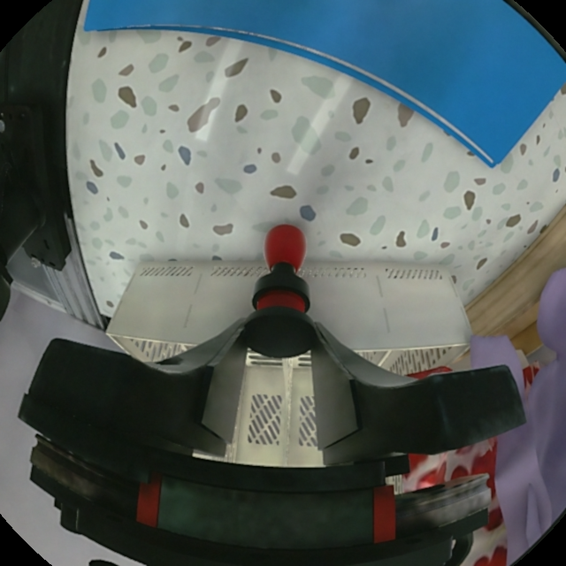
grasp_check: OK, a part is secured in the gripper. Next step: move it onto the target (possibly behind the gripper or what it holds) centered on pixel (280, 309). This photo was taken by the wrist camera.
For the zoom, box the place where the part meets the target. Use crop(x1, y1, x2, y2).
crop(220, 230, 370, 380)
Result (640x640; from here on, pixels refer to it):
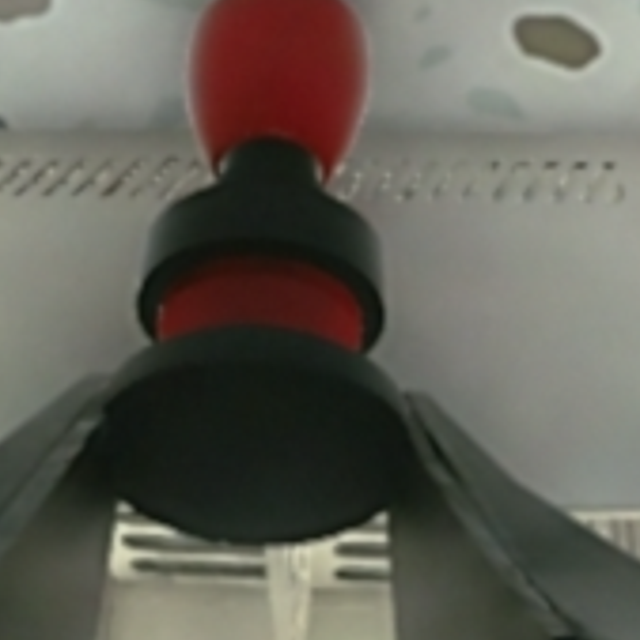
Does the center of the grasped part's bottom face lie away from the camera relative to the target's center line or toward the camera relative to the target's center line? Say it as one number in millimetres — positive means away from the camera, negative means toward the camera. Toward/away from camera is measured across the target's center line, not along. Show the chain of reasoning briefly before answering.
Leading end at (254, 426), target at (258, 337)
Gap along the axis ≈ 24.1 mm
Pushed straight on, it lands at (265, 279)
Its miss has a component of 58.5 px toward the camera
Scale that way ≈ 4.0 px/mm
Offset = 58.5 / 4.0 = 14.6 mm
So: -14.6
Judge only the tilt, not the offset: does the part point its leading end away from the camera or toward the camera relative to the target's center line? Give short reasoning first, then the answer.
Leading end at (254, 426)
10 mm back along its center line: (250, 490)
If it were straight, that would be at (249, 495)
The difference has a component of 4.6 px toward the camera
At about 3.56 px/mm, that's 4.6 / 3.56 = 1.3 mm
Its rear end leans asin(1.3 / 10) = 7° that way, so its leading end points away from the camera
So: away
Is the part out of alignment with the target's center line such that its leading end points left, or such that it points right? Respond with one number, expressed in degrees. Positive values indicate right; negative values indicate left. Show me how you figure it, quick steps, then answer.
Leading end at (254, 426)
10 mm back along its center line: (250, 490)
If it were straight, that would be at (249, 495)
The difference has a component of 0.6 px right
At about 8.14 px/mm, that's 0.6 / 8.14 = 0.1 mm
Its rear end leans asin(0.1 / 10) = 1° that way, so its leading end points left
So: -1
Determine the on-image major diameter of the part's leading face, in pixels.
310 px
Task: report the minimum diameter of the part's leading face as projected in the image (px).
188 px
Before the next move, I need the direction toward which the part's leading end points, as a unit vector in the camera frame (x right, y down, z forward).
[0.04, -0.67, 0.75]
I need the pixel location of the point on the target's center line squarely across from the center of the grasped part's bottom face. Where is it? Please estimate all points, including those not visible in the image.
(248, 477)
